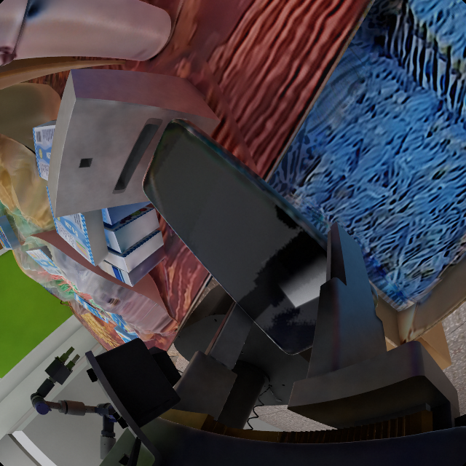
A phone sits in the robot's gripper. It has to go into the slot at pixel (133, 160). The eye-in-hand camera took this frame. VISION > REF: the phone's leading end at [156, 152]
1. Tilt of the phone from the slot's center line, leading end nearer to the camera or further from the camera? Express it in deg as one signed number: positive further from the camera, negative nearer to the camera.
-2
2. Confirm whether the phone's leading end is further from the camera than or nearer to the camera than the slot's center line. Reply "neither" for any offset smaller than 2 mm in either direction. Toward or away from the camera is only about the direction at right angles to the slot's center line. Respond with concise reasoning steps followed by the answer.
Leading end at [156, 152], slot at [133, 160]
Gap along the axis ≈ 10.2 mm
Pushed straight in, it lands at [151, 143]
Its miss has a component of 6.9 px nearer to the camera
Scale that way ≈ 0.84 px/mm
Offset = 6.9 / 0.84 = 8.2 mm
So: nearer
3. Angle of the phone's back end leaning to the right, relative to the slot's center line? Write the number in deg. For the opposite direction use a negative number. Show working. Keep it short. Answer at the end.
Leading end at [156, 152]
50 mm back along its center line: [205, 202]
If it were straight, that would be at [189, 212]
The difference has a component of 19.0 px to the right
At about 1.65 px/mm, that's 19.0 / 1.65 = 11.5 mm
Its back end leans asin(11.5 / 50) = 13° that way, so its leading end points to the left
So: 13
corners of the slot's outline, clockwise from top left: [146, 123], [159, 125], [125, 189], [113, 190]
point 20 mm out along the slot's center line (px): [142, 181]
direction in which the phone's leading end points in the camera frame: [-0.70, -0.71, 0.08]
